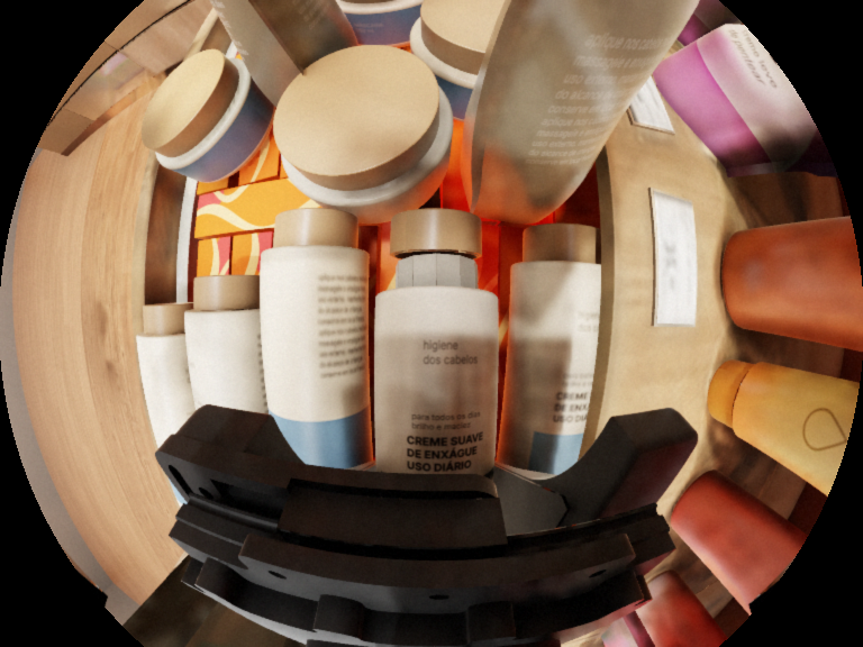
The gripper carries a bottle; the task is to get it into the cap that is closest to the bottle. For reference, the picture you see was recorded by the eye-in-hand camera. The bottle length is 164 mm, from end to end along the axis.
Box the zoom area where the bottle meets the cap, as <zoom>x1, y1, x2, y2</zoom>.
<zoom>310, 210, 630, 530</zoom>
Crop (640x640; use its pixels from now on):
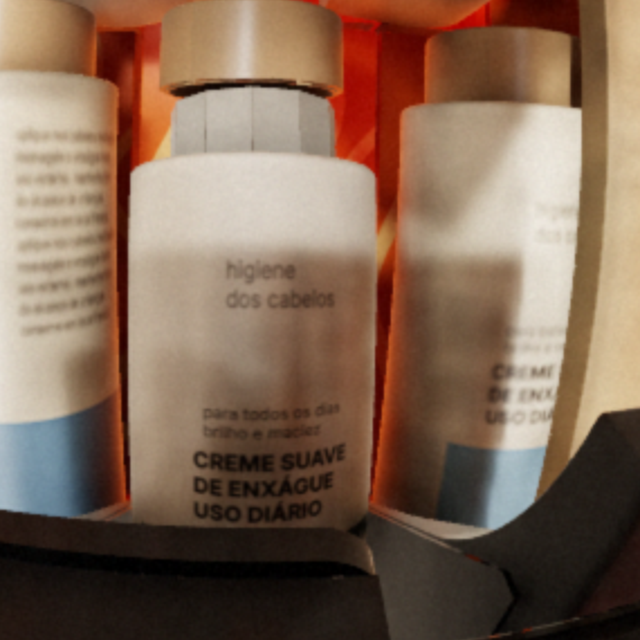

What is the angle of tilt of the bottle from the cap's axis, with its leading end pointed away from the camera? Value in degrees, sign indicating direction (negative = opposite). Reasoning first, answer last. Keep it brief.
If it were straight, the bottle would be seen about 85° from end-on
It's seen about 75° from end-on
Its tail end leans 85 - 75 = 10° nearer to the camera, so its leading end points further from the camera
Answer: 10
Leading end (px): [252, 110]
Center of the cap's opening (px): [251, 93]
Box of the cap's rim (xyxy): [169, 82, 333, 102]
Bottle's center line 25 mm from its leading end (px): [252, 213]
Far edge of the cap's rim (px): [251, 102]
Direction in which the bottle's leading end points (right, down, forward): [0.01, -1.00, 0.07]
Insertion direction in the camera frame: [0.01, -0.99, -0.10]
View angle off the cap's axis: 83°
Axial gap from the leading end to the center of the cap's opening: 4.5 mm
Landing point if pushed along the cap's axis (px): [253, 92]
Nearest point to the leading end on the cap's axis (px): [251, 111]
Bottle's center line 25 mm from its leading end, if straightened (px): [251, 213]
